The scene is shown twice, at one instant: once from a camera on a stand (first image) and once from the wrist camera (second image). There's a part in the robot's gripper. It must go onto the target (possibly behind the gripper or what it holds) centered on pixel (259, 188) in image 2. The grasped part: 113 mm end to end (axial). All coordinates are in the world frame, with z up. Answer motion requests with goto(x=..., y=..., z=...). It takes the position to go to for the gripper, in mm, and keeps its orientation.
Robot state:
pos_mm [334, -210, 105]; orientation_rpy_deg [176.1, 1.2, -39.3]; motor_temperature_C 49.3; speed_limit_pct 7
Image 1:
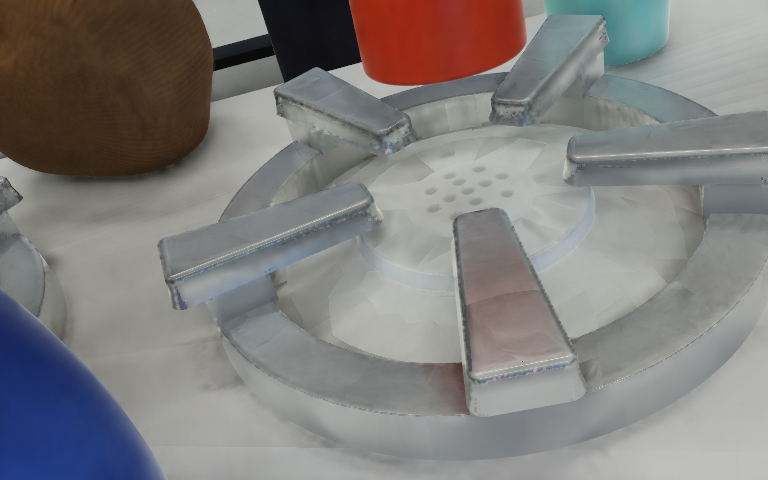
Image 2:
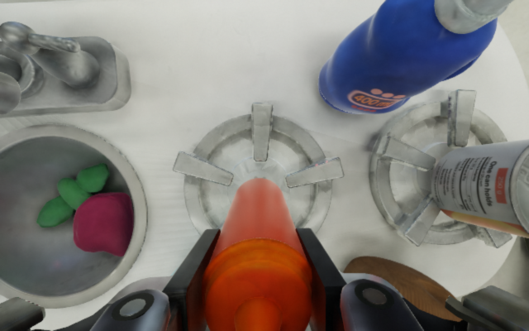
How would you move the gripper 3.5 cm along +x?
goto(x=369, y=-210, z=105)
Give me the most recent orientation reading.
[176.1, 1.2, -39.3]
